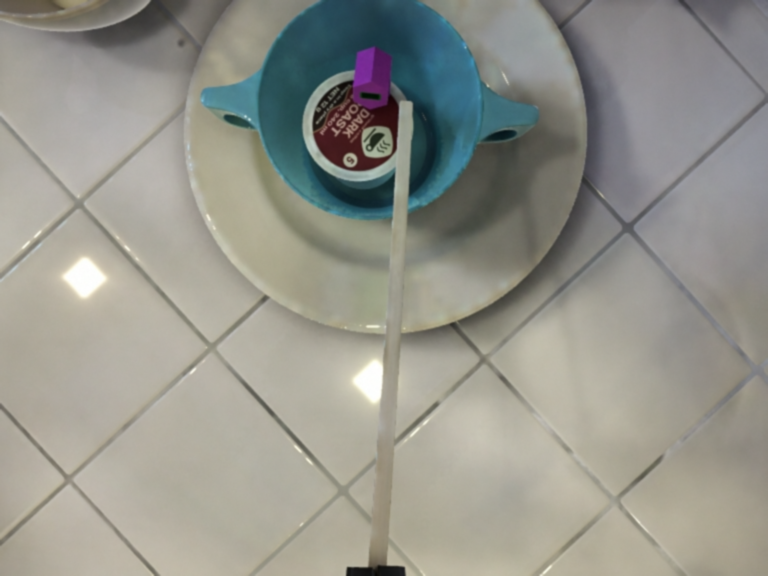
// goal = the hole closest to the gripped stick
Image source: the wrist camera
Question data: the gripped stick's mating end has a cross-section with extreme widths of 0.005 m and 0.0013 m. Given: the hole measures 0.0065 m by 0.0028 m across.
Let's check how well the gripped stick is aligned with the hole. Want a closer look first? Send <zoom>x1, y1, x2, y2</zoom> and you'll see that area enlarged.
<zoom>330, 40, 500, 210</zoom>
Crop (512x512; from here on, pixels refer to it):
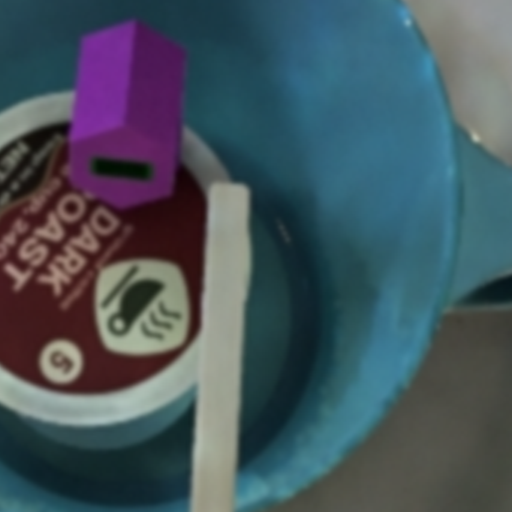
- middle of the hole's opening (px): (121, 169)
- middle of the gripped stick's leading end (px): (229, 186)
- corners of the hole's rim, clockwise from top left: (95, 158), (148, 163), (147, 179), (95, 174)
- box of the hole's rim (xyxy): [95, 158, 148, 179]
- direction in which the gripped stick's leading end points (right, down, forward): [0.07, -0.95, 0.32]
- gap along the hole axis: 5 mm
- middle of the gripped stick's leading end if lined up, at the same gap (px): (118, 201)
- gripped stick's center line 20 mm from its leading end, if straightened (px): (218, 326)
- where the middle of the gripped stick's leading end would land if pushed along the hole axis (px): (232, 154)
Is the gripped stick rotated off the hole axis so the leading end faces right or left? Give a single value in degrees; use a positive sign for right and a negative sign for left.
-1
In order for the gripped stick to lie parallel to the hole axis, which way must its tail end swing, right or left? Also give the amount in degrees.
1 degree left
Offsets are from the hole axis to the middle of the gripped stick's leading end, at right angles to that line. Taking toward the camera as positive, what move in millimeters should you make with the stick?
-5 mm
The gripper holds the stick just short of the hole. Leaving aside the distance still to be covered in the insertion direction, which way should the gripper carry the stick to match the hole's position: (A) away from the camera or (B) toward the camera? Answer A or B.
A
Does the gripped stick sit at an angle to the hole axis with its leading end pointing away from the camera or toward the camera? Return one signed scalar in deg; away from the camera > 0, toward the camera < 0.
-1
